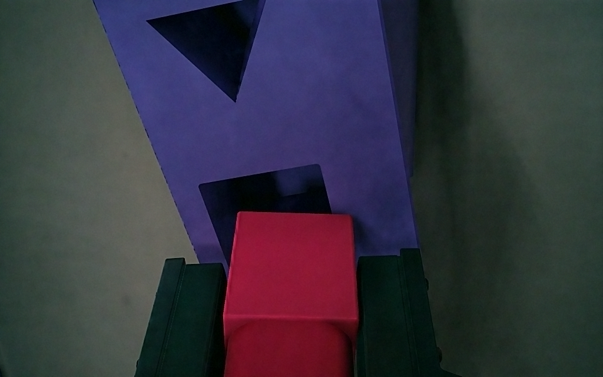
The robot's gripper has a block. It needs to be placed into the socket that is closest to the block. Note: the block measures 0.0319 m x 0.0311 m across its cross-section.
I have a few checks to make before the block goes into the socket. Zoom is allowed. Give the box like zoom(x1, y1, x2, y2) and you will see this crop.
zoom(110, 57, 430, 377)
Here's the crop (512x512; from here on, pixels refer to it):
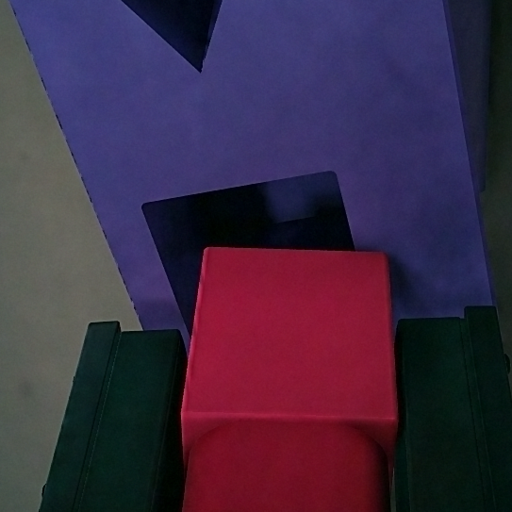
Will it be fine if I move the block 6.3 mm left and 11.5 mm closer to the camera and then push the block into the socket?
No. Roll the block 14° counterclockwise, as seen from its rear end. Then make that move, and slide it straight in.
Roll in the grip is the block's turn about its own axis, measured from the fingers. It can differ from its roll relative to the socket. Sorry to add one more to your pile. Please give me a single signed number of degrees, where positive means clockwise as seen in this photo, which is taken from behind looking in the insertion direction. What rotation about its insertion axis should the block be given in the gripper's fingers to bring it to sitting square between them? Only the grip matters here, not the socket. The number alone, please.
-5
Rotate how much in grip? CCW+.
+5°
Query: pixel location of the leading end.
[294, 320]
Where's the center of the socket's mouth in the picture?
[260, 265]
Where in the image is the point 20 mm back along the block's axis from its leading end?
[291, 401]
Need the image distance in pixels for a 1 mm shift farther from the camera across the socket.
4.6
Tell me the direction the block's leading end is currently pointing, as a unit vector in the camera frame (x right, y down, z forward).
[0.02, -0.58, 0.81]
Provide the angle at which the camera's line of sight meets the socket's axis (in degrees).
39
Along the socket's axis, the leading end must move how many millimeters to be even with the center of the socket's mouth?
0.5 mm
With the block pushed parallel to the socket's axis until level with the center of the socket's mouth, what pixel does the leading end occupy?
[294, 318]
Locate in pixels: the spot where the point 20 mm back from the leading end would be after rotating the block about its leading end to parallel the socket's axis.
[291, 402]
